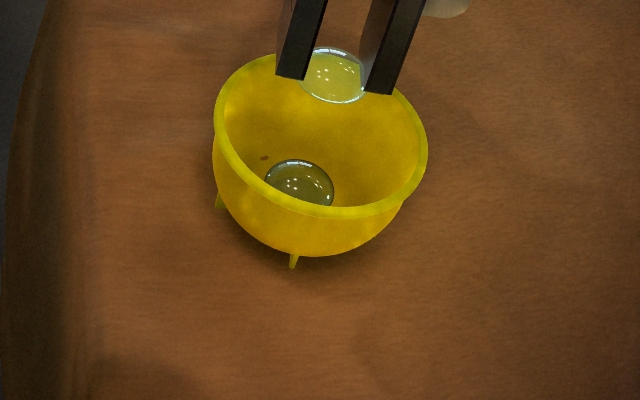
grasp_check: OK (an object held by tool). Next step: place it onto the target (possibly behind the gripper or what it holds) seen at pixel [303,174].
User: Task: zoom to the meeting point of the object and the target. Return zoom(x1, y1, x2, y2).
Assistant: zoom(240, 40, 420, 220)
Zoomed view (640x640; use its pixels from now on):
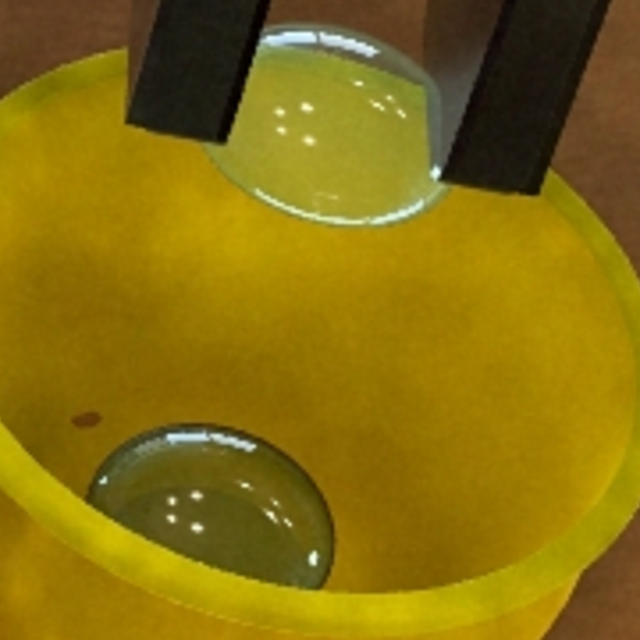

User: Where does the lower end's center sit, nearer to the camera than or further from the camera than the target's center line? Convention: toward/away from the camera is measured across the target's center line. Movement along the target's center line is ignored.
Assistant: further

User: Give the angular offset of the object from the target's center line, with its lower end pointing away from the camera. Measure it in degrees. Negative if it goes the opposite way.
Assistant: -5

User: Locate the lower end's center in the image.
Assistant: (318, 153)

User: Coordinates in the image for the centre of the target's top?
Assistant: (227, 479)

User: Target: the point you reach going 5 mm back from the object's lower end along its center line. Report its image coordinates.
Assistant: (335, 102)

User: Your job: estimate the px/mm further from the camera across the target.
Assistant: 9.1

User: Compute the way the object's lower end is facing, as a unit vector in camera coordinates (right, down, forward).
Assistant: [-0.25, 0.70, 0.67]

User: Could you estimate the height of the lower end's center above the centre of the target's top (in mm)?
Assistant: 35.3 mm

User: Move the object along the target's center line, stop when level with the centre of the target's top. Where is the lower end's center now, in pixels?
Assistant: (212, 460)

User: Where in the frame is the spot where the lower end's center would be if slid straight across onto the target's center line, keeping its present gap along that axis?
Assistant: (333, 172)
